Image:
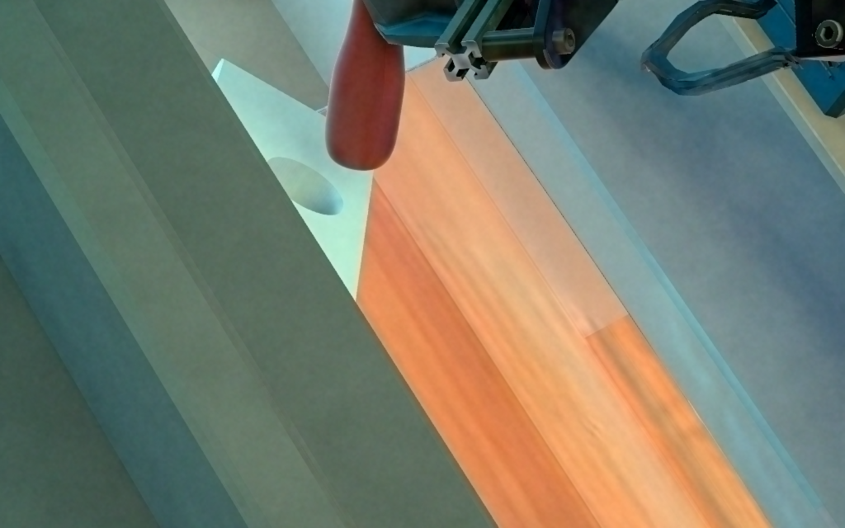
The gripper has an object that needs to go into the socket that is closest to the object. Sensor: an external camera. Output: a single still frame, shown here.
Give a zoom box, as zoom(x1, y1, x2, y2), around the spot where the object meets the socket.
zoom(140, 0, 500, 360)
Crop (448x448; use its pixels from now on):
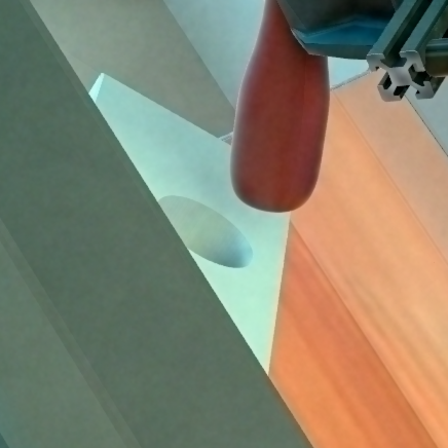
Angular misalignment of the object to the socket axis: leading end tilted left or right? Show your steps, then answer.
Leading end at (270, 196)
30 mm back along its center line: (288, 69)
If it were straight, that would be at (344, 84)
The difference has a component of 55.0 px left
At about 4.89 px/mm, that's 55.0 / 4.89 = 11.2 mm
Its rear end leans asin(11.2 / 30) = 22° that way, so its leading end points right
=> right
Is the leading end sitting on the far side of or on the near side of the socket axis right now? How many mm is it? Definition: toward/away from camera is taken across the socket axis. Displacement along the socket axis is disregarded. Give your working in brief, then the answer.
Leading end at (270, 196), socket at (205, 231)
Gap along the axis ≈ 13.1 mm
Pushed straight in, it lands at (239, 243)
Its miss has a component of 8.6 px to the far side
Scale that way ≈ 1.96 px/mm
Offset = 8.6 / 1.96 = 4.4 mm
=> far side, 4.4 mm
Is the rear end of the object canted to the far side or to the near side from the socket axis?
near side
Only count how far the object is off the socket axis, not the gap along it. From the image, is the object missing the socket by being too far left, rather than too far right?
No
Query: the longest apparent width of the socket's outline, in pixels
112 px
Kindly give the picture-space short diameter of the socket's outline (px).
46 px
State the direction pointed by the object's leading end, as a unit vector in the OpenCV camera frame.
[-0.14, 0.84, 0.53]
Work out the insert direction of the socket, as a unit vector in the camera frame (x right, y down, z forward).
[-0.52, 0.75, 0.42]
